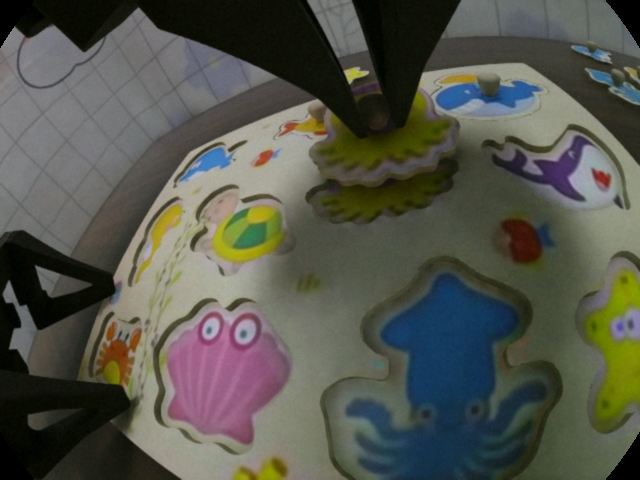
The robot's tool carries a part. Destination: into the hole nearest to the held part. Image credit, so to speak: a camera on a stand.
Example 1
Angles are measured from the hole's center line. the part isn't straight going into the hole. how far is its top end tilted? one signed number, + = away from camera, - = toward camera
-15°
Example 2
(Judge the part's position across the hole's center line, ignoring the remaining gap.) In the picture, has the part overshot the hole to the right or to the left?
It has overshot to the right.
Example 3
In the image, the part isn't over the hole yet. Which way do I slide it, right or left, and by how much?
Left, 6 mm
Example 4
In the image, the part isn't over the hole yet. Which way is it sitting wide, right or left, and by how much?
Right, 6 mm
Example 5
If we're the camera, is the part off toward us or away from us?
away from us
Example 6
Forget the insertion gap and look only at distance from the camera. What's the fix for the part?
Move it toward the camera.
